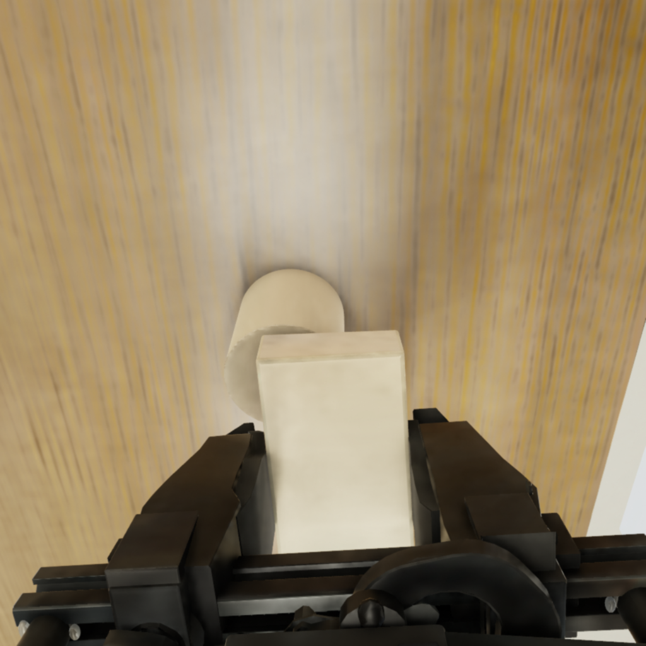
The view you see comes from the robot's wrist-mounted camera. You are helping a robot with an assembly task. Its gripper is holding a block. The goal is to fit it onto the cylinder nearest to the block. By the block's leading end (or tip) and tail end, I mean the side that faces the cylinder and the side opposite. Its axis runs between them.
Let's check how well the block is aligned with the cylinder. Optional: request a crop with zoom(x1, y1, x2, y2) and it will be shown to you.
zoom(110, 210, 510, 610)
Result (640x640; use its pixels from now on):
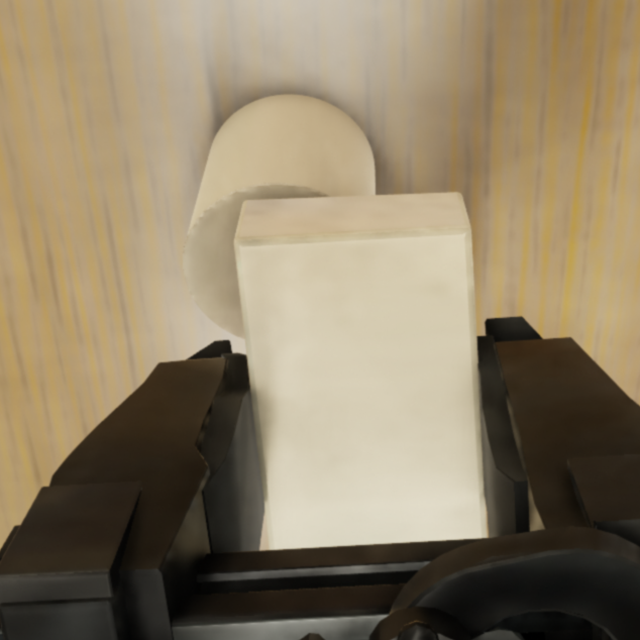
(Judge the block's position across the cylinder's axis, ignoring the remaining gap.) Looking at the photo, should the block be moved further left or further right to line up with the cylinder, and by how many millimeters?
Further left, 14 mm
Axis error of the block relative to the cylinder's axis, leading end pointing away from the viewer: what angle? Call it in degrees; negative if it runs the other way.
+12.0
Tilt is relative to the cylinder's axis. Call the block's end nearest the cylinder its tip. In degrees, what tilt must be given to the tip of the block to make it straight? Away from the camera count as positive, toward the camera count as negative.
-12.0°
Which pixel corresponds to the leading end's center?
(368,388)
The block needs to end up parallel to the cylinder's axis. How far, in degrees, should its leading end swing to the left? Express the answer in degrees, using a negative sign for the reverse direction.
+1.5
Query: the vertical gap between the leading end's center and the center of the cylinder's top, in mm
11 mm
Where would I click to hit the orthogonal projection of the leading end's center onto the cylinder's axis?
(274,315)
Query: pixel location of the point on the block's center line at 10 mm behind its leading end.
(368,426)
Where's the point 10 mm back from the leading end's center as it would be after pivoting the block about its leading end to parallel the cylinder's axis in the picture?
(369,438)
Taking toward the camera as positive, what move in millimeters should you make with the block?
13 mm
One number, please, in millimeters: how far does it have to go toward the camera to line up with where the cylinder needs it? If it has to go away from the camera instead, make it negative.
+13 mm
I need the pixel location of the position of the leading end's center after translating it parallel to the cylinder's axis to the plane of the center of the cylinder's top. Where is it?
(367,340)
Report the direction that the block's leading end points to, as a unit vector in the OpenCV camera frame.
[0.03, -0.32, 0.95]
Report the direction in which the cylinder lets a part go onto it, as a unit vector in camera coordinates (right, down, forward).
[0.01, -0.51, 0.86]
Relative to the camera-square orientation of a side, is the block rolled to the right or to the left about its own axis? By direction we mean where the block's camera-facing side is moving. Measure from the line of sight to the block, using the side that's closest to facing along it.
Left
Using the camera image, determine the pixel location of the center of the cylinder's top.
(279,269)
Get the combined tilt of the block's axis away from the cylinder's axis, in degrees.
12.1 deg
